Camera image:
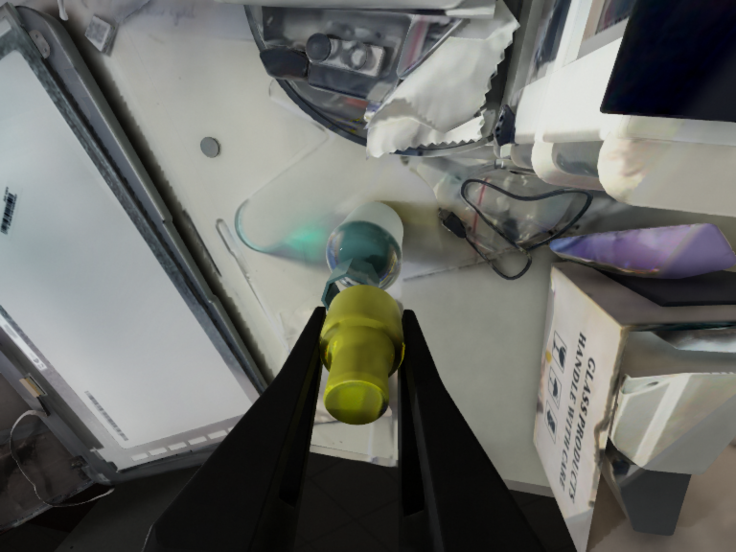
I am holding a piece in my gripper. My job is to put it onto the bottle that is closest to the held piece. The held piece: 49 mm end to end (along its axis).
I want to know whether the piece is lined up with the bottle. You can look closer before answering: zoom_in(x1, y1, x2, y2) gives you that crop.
zoom_in(290, 230, 500, 440)
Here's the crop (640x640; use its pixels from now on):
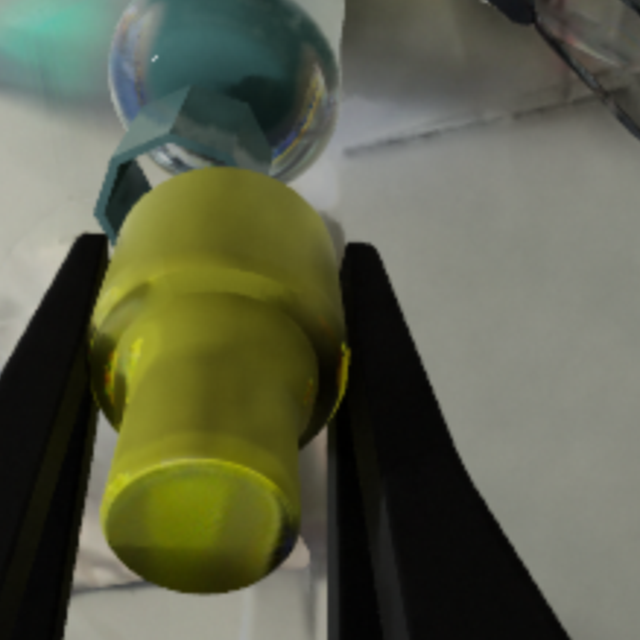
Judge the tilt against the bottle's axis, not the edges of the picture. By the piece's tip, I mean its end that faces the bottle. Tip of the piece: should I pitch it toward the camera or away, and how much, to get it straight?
Toward, 2°
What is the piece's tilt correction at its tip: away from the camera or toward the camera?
The tip needs 2° toward the camera.
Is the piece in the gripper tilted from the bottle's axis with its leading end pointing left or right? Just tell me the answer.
left
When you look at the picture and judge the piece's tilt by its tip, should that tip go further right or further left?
The tip should go further right.
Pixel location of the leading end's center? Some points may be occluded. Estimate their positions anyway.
(225, 269)
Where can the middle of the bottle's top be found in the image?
(176, 212)
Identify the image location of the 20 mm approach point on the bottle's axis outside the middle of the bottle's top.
(150, 279)
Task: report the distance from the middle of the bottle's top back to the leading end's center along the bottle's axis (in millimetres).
13.9
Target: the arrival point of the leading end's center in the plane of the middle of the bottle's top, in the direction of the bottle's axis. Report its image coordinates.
(236, 223)
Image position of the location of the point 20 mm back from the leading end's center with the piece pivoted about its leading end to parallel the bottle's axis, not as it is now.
(203, 353)
